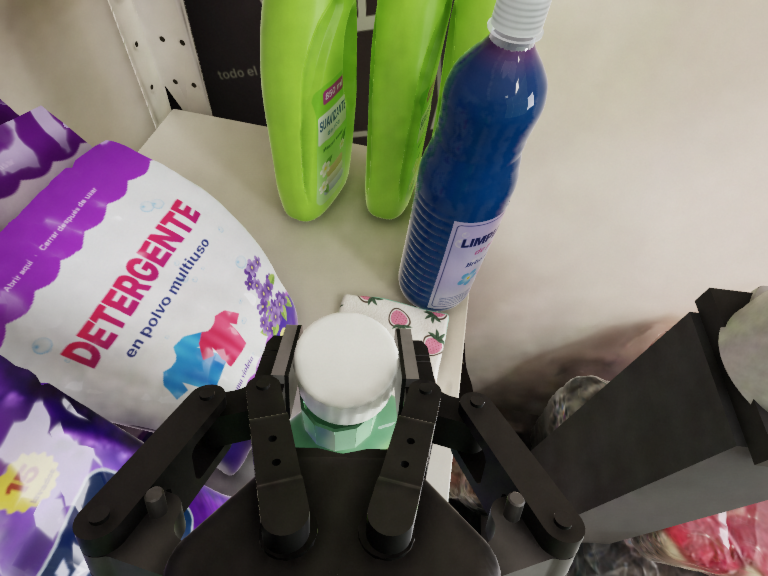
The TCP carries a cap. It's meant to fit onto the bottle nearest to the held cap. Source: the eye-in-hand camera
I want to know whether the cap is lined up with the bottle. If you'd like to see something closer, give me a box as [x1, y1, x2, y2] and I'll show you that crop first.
[270, 300, 420, 450]
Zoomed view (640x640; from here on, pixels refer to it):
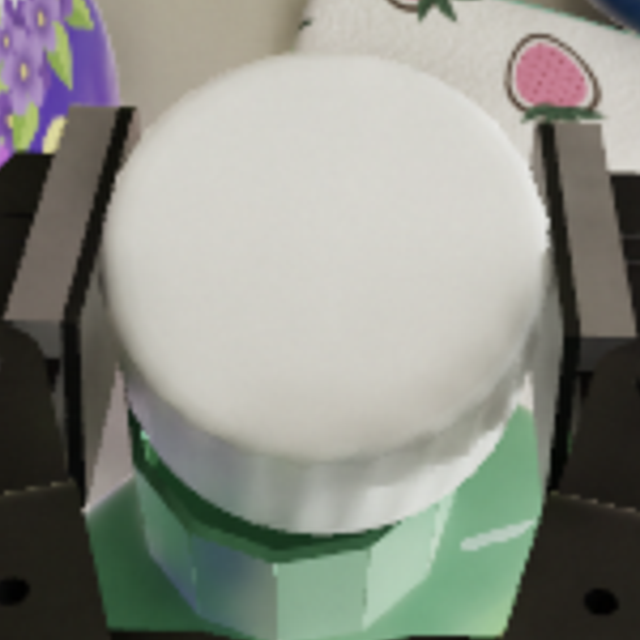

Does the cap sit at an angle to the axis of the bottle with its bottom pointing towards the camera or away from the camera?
away

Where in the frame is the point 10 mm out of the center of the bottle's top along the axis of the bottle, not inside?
(296,354)

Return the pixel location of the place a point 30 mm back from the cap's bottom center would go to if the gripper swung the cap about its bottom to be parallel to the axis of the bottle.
(329,209)

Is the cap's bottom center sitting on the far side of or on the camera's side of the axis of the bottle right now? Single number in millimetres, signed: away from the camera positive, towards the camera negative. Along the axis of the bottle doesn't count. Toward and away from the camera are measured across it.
4

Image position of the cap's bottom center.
(326,340)

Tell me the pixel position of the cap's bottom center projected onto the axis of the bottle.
(296,372)

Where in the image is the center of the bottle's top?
(296,392)

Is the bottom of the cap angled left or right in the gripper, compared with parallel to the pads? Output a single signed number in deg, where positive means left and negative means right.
0

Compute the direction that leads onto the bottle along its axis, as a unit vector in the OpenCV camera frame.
[-0.08, 0.58, 0.81]

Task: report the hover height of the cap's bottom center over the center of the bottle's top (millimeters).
5 mm

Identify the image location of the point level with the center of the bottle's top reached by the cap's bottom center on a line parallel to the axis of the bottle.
(325,360)
